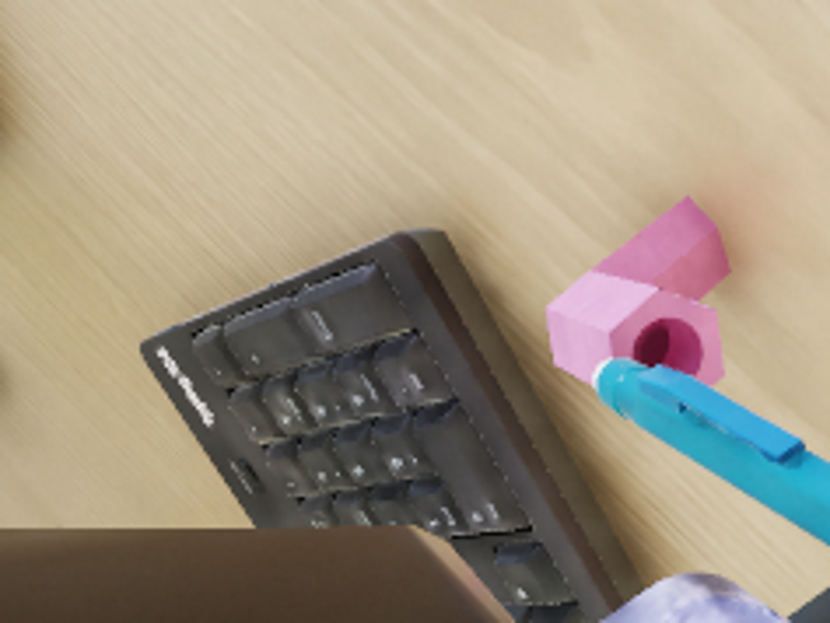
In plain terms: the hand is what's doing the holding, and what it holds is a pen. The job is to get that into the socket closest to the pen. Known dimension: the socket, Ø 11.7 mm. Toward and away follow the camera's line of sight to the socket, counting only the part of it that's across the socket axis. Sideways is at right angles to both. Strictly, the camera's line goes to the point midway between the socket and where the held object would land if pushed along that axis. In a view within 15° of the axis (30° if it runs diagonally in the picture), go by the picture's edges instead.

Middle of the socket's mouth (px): (667, 354)
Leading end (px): (610, 377)
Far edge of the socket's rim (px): (699, 368)
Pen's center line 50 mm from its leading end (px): (779, 474)
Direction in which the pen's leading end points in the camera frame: [-0.43, -0.23, 0.87]
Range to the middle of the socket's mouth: 19.0 cm
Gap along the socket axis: 1.2 mm
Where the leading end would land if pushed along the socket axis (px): (608, 376)
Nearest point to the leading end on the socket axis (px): (670, 355)
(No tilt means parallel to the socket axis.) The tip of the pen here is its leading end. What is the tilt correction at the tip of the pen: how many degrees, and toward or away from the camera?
7° away from the camera
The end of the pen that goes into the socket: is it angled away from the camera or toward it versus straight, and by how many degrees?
Toward the camera, 7°
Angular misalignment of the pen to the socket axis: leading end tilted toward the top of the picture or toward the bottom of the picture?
Up
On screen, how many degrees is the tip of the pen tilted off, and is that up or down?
2°, up
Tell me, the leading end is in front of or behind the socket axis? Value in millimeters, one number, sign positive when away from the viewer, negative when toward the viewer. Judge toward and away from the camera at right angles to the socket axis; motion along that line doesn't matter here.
-7.6
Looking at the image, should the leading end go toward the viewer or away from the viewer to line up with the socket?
Away
